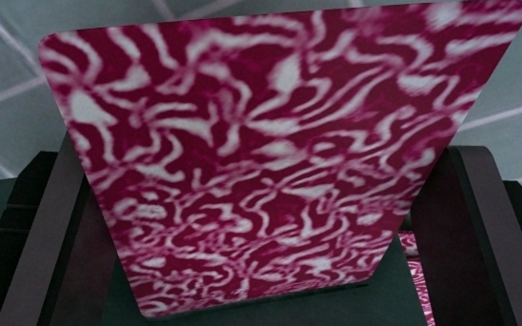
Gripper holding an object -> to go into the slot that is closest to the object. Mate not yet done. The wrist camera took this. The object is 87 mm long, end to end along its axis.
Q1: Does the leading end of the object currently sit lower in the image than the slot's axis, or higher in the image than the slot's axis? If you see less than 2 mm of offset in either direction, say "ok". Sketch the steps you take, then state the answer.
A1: Leading end at x=259, y=298, slot at x=259, y=300
Gap along the axis ≈ 3.6 mm
Pushed straight in, it lands at x=258, y=300
Its miss has a component of 0.5 px toward the bottom of the picture
Scale that way ≈ 4.12 px/mm
Offset = 0.5 / 4.12 = 0.1 mm
So: ok
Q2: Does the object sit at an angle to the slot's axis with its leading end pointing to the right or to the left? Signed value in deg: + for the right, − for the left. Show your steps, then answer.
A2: Leading end at x=259, y=298
50 mm back along its center line: x=273, y=190
If it were straight, that would be at x=287, y=240
The difference has a component of 11.9 px to the left
At about 6.14 px/mm, that's 11.9 / 6.14 = 1.9 mm
Its rear end leans asin(1.9 / 50) = 2° that way, so its leading end points to the right
So: 2
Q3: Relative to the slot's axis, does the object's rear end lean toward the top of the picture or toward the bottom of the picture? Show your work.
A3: Leading end at x=259, y=298
50 mm back along its center line: x=273, y=190
If it were straight, that would be at x=287, y=240
The difference has a component of 51.8 px toward the top of the picture
At about 5.92 px/mm, that's 51.8 / 5.92 = 8.8 mm
Its rear end leans asin(8.8 / 50) = 10° that way, so its leading end points toward the bottom of the picture
So: Up
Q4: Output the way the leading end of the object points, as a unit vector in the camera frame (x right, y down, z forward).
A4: [-0.01, 0.62, 0.79]
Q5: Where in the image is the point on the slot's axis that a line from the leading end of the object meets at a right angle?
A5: x=261, y=297
